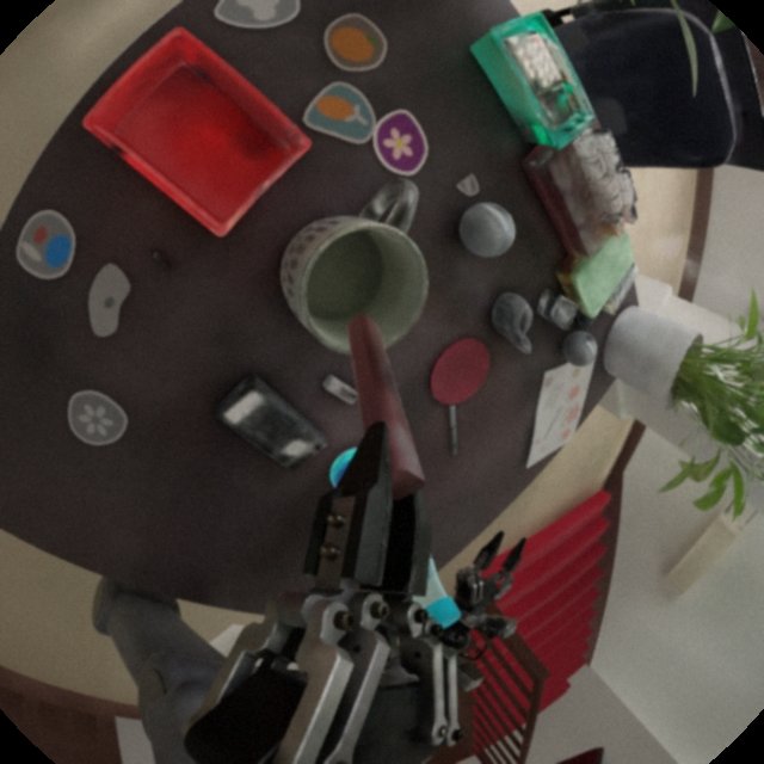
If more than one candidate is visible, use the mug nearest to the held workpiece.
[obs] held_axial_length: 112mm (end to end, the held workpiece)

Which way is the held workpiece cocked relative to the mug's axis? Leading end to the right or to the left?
right
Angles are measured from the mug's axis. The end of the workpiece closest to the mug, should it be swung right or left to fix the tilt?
It should be swung left.
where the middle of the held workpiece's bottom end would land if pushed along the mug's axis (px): (345, 311)
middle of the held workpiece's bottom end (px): (362, 327)
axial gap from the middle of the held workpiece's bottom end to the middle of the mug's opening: 33.9 mm
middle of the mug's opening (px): (368, 291)
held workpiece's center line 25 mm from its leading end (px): (367, 349)
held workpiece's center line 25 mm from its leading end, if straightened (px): (379, 342)
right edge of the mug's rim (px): (424, 286)
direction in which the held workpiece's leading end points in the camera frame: [-0.16, -0.61, 0.77]
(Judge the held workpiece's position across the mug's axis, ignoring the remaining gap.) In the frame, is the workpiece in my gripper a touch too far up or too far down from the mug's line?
down
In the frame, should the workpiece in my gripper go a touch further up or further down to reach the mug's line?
up
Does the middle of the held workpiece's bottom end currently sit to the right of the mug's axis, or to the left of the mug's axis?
left
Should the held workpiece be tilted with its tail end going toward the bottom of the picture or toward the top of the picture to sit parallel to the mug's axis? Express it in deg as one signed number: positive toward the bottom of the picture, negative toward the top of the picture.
-8
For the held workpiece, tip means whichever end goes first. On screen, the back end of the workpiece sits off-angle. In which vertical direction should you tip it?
Up
